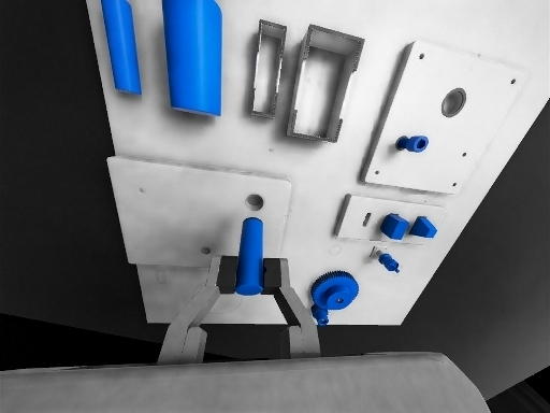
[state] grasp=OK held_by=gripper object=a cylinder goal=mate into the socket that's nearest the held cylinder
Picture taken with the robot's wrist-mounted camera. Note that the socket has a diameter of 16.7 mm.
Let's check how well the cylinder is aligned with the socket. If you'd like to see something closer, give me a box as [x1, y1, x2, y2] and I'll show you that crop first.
[180, 150, 320, 290]
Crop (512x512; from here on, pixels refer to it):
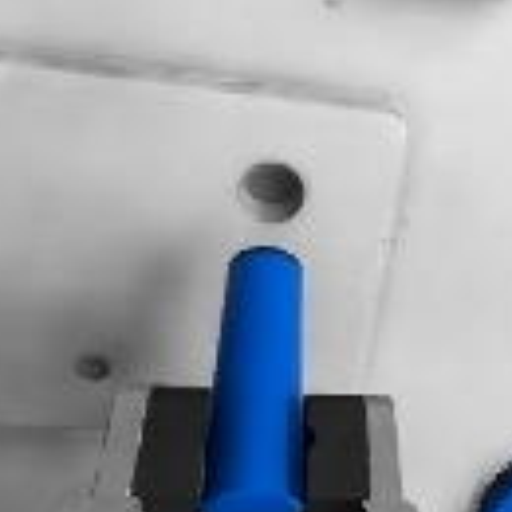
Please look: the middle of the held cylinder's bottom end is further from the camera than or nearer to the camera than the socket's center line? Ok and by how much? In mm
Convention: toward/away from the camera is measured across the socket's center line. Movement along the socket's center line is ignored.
Further, 5 mm
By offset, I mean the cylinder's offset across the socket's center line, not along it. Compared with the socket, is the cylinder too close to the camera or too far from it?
Too far
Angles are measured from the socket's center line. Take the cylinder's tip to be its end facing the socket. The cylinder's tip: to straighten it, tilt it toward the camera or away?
Away, by 21°.
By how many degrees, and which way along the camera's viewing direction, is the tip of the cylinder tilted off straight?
21° toward the camera
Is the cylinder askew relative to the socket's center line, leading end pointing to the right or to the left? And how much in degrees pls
0 degrees
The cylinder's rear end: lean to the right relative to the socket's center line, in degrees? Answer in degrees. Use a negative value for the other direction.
0
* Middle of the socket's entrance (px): (270, 194)
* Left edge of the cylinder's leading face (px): (227, 267)
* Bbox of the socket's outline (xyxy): [237, 163, 303, 223]
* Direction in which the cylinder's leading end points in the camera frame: [-0.05, -0.69, 0.72]
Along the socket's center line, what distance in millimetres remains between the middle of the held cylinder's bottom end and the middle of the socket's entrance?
Unclear from this far: probably 22 to 39 mm. A closer look would settle it.
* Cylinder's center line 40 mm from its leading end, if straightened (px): (257, 395)
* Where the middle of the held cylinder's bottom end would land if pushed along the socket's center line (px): (269, 211)
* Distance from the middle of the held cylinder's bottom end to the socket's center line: 5 mm
